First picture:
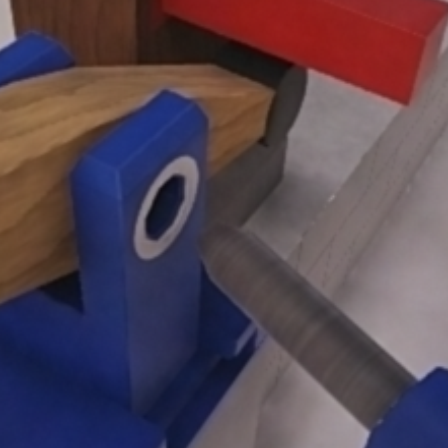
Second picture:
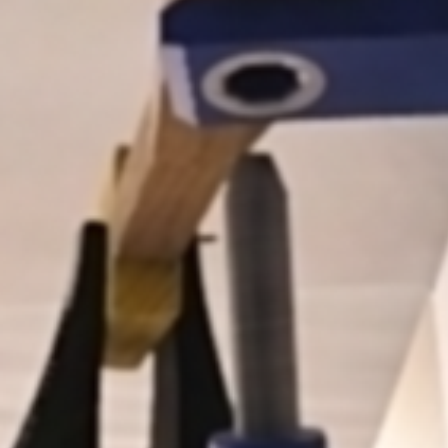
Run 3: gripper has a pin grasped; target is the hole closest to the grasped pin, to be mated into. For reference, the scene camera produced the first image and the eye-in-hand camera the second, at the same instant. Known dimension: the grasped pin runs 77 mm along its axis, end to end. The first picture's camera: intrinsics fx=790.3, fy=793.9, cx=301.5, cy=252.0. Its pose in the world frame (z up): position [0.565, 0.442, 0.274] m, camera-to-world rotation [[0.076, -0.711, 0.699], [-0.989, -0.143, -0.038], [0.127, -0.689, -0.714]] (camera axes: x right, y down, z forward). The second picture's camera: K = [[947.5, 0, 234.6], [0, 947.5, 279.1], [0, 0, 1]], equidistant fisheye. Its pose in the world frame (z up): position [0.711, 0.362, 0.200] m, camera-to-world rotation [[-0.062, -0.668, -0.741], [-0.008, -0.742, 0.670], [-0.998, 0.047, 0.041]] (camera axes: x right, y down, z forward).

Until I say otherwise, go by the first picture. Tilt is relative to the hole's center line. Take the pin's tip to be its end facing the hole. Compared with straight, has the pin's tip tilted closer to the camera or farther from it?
Farther from the camera.

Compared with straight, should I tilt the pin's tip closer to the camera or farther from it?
Closer to the camera.

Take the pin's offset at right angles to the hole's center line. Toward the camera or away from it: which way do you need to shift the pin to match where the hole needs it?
Away

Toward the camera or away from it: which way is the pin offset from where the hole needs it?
Toward

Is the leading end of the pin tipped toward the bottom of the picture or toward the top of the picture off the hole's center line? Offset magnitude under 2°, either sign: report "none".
up

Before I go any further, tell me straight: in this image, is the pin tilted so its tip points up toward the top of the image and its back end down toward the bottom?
Yes
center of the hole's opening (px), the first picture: (167, 207)
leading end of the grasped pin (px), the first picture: (208, 234)
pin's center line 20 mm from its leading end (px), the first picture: (315, 333)
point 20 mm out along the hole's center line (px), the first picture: (297, 270)
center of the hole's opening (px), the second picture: (263, 85)
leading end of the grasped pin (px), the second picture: (253, 153)
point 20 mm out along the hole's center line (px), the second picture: (273, 236)
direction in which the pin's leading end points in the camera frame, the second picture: [-0.05, -1.00, 0.00]
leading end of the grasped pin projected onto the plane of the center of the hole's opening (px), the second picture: (250, 96)
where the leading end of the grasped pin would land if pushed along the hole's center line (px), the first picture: (156, 209)

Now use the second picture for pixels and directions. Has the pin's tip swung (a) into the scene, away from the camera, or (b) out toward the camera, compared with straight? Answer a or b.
b

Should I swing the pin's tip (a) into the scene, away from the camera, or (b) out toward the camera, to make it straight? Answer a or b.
a
